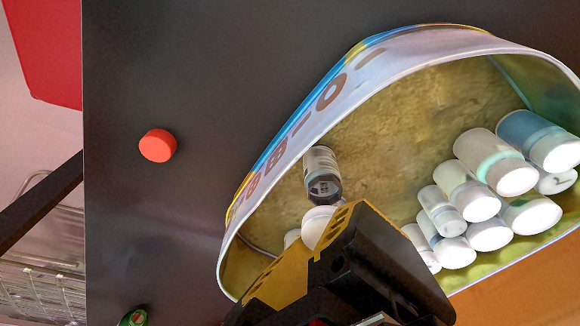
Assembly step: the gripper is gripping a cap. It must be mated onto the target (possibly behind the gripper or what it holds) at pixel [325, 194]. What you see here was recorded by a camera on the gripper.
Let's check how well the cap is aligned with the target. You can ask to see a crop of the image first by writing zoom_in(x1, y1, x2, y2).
zoom_in(270, 150, 370, 250)
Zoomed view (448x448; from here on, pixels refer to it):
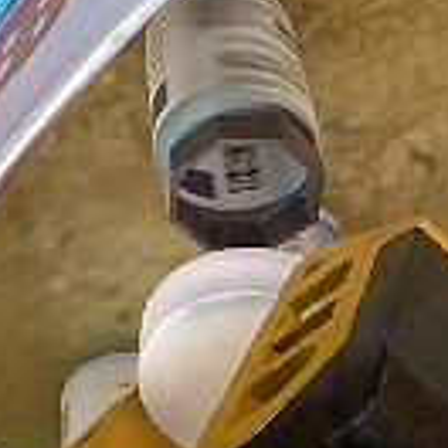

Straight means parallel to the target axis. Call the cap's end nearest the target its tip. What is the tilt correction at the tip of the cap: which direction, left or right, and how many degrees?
Left, 5°

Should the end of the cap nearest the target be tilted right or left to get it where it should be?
left

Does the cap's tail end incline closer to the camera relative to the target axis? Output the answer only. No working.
yes

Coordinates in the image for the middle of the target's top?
x=245, y=198

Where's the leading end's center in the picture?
x=253, y=334

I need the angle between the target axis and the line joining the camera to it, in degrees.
43 degrees

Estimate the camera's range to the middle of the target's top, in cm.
19.6 cm

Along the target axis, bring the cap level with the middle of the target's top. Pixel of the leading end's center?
x=232, y=199

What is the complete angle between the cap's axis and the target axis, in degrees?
9 degrees
